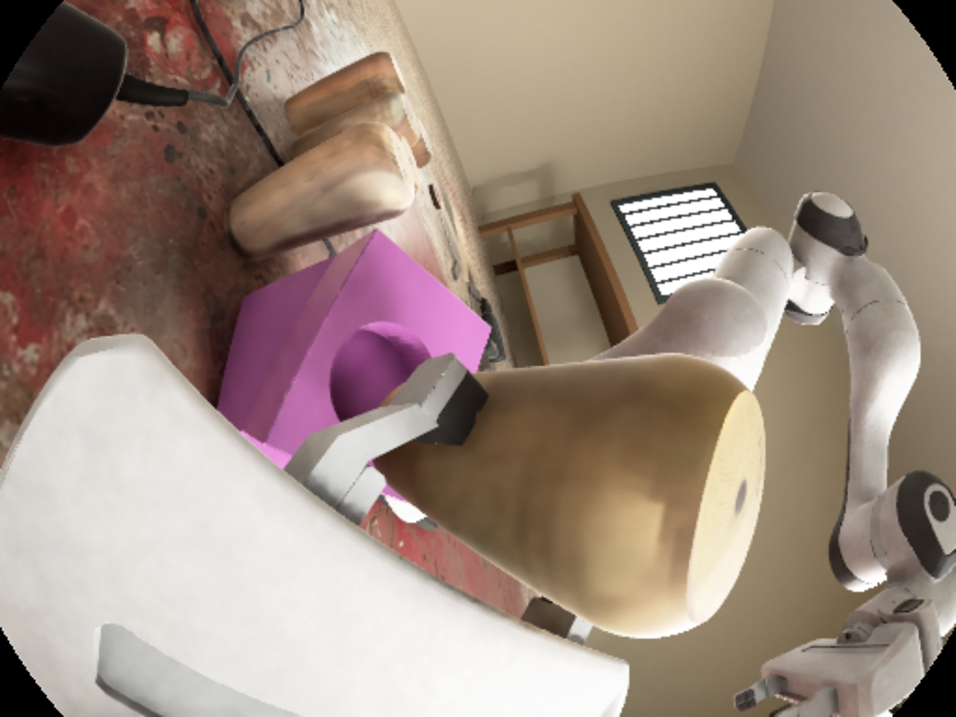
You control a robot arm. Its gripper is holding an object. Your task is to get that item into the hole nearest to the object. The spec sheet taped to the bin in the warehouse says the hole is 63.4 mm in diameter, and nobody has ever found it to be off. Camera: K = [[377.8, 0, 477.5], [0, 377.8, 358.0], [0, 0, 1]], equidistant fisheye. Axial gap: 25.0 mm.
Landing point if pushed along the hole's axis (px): [397, 433]
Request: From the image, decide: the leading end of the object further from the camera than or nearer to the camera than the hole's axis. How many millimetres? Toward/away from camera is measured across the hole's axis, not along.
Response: 7.8 mm further
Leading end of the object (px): [427, 439]
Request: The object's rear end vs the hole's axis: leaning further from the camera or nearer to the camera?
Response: Nearer
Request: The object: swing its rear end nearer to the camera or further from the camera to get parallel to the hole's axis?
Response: Further
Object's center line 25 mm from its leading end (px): [456, 447]
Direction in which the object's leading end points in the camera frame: [-0.57, 0.05, 0.82]
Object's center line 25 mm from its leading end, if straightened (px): [466, 444]
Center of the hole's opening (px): [388, 385]
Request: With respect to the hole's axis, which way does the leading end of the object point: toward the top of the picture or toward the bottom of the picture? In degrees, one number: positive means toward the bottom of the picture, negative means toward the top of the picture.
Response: -2
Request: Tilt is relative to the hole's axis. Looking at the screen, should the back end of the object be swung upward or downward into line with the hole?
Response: upward
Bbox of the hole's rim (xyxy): [329, 322, 437, 448]
